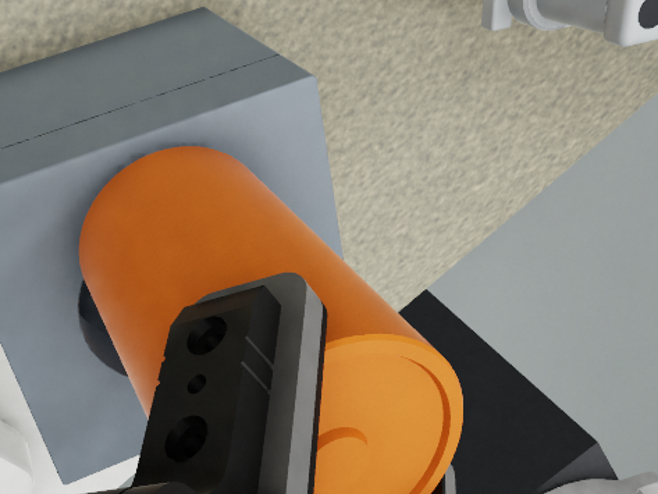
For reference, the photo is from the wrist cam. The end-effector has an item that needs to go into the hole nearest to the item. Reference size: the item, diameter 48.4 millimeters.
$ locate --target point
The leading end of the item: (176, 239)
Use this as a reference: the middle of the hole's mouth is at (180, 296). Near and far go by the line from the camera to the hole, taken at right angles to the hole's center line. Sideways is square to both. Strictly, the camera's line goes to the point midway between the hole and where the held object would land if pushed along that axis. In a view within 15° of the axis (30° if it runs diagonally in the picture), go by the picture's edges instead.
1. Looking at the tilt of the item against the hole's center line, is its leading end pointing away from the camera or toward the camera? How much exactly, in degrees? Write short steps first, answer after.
If it were straight, the item would be seen about 32° from end-on
It's seen about 33° from end-on
Its tail end leans 33 - 32 = 1° away from the camera, so its leading end points toward the camera
Answer: toward, 1°
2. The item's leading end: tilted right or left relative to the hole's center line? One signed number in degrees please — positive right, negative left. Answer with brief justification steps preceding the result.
Leading end at (176, 239)
50 mm back along its center line: (259, 355)
If it were straight, that would be at (254, 355)
The difference has a component of 3.6 px right
At about 5.23 px/mm, that's 3.6 / 5.23 = 0.7 mm
Its tail end leans asin(0.7 / 50) = 1° that way, so its leading end points left
Answer: -1
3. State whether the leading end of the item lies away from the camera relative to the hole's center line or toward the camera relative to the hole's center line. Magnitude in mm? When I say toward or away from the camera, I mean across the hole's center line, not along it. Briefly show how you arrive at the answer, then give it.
Leading end at (176, 239), hole at (180, 296)
Gap along the axis ≈ 2.5 mm
Pushed straight in, it lands at (173, 234)
Its miss has a component of 56.0 px toward the camera
Scale that way ≈ 3.32 px/mm
Offset = 56.0 / 3.32 = 16.9 mm
Answer: toward, 16.9 mm
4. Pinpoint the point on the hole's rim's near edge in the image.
(131, 221)
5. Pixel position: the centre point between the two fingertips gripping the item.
(328, 407)
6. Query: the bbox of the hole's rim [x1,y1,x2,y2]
[79, 203, 275, 381]
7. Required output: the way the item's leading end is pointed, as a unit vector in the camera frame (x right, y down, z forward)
[-0.33, -0.45, 0.83]
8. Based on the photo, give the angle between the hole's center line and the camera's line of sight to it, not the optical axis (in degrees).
36°
